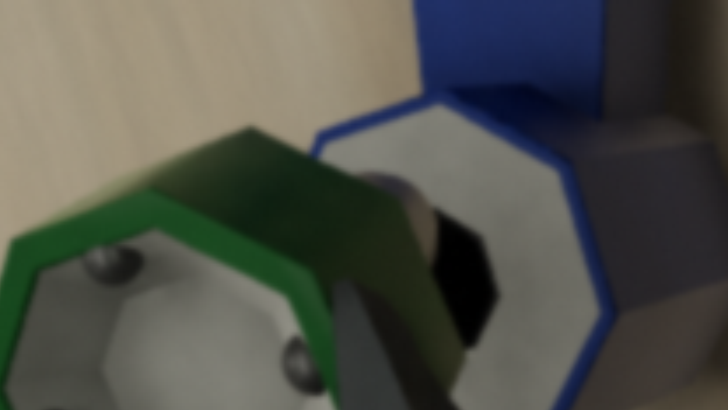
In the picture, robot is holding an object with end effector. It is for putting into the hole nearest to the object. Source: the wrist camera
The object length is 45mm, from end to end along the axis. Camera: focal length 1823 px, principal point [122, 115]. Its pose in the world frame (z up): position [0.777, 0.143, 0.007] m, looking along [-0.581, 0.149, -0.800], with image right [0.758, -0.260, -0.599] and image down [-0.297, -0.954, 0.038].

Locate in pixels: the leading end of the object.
[386, 224]
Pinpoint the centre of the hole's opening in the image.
[427, 284]
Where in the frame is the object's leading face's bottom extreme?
[404, 279]
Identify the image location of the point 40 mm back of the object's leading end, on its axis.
[196, 387]
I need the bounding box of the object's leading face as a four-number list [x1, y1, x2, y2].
[332, 168, 442, 280]
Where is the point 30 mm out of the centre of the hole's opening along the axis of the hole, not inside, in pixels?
[265, 323]
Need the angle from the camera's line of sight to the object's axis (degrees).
26°
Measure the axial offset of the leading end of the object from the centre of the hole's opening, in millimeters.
16.8 mm
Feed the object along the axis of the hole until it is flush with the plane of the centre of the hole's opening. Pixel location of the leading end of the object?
[470, 209]
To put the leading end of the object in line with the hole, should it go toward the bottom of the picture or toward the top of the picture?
down
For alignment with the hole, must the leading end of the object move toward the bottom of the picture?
yes
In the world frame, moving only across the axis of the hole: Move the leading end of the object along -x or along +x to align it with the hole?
-x
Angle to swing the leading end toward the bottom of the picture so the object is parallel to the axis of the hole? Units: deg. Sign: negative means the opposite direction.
13
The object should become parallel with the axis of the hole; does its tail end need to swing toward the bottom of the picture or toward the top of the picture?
up
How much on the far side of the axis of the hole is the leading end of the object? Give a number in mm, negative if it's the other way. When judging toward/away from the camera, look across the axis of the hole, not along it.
-6.3
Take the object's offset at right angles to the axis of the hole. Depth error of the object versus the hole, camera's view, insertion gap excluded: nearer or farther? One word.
nearer
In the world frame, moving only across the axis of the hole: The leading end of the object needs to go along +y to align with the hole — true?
no
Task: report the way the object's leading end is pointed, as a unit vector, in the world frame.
[-0.08, 0.23, -0.97]
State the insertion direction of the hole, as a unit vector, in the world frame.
[0.00, 0.00, -1.00]
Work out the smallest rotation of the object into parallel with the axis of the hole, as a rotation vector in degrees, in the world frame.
[-14, -4, 0]
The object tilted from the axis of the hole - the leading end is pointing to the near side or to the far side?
far side
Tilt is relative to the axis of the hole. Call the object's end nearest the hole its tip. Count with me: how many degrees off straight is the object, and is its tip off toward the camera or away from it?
5 degrees, away from the camera.
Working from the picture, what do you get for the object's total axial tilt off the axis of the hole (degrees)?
14°
